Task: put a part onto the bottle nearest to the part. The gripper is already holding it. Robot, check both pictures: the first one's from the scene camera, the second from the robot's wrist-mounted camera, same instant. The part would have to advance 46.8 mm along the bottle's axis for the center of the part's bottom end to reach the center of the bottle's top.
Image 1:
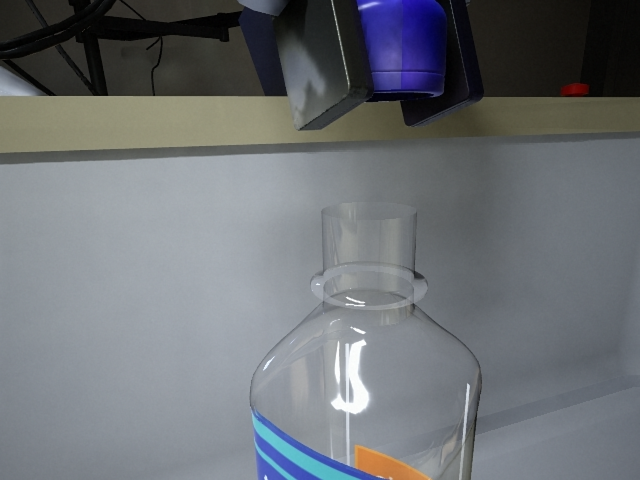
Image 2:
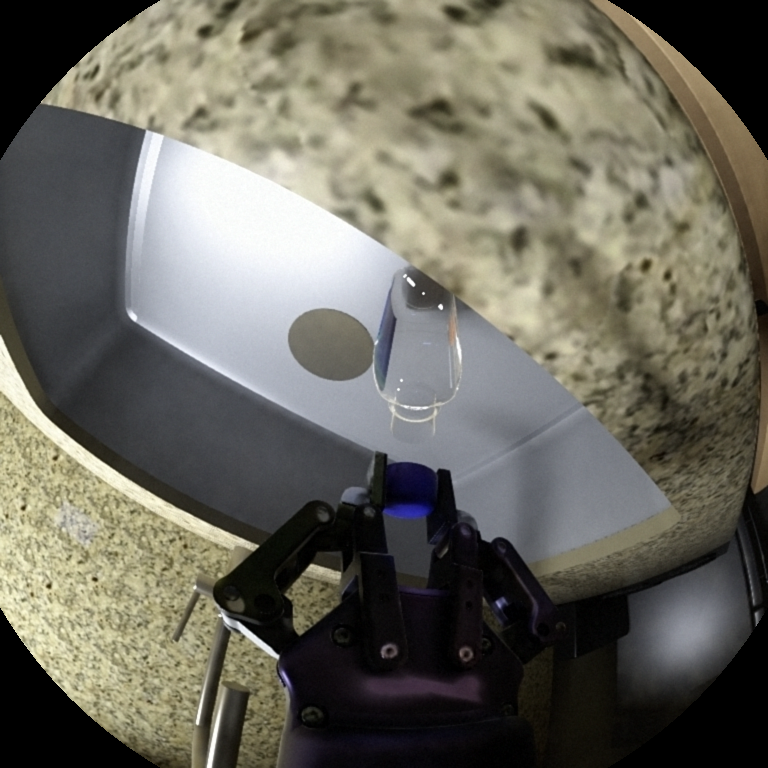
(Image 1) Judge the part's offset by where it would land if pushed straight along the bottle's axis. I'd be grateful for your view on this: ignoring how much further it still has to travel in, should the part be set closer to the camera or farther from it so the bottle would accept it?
farther
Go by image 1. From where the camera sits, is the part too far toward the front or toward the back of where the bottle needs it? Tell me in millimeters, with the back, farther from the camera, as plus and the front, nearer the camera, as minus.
-1 mm
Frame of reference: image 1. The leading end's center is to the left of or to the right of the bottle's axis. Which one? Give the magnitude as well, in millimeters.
Right, 2 mm
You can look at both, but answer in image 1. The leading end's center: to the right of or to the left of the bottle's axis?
Right
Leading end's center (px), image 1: (378, 97)
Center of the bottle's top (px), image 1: (368, 274)
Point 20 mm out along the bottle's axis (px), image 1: (368, 204)
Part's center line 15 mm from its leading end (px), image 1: (378, 30)
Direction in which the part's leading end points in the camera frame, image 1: [0.03, 0.96, 0.27]
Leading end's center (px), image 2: (408, 476)
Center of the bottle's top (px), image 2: (414, 407)
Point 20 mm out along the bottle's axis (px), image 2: (412, 433)
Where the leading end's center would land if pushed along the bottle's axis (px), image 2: (414, 409)
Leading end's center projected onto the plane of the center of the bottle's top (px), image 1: (375, 276)
